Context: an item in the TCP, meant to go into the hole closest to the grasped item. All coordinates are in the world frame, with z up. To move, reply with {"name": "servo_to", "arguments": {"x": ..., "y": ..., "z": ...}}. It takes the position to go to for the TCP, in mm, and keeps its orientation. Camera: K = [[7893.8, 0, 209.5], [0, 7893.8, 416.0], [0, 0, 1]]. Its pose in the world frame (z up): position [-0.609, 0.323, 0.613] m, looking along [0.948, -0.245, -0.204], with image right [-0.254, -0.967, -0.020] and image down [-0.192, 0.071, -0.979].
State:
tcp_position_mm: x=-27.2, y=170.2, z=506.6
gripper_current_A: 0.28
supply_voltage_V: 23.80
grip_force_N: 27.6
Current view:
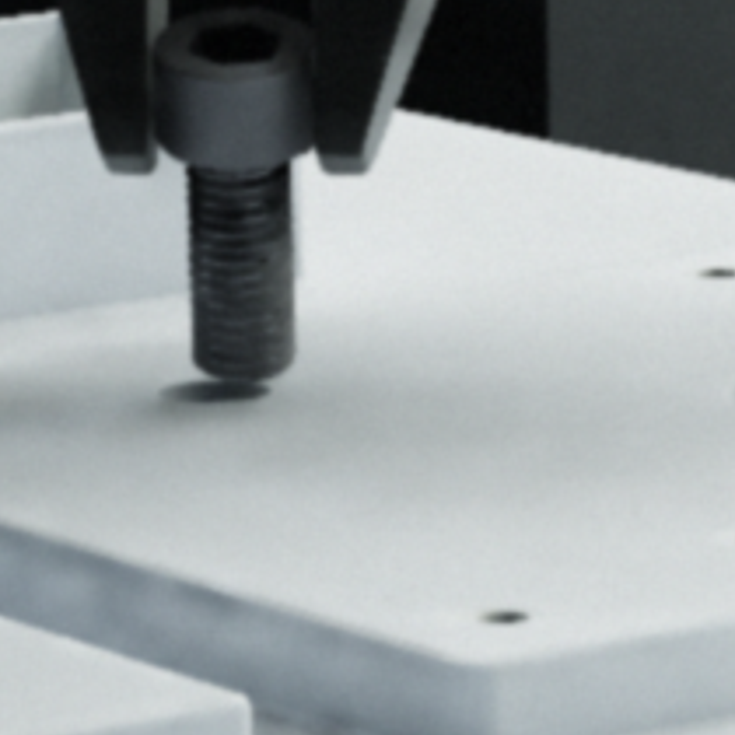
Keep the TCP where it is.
{"name": "servo_to", "arguments": {"x": -27.2, "y": 170.2, "z": 506.6}}
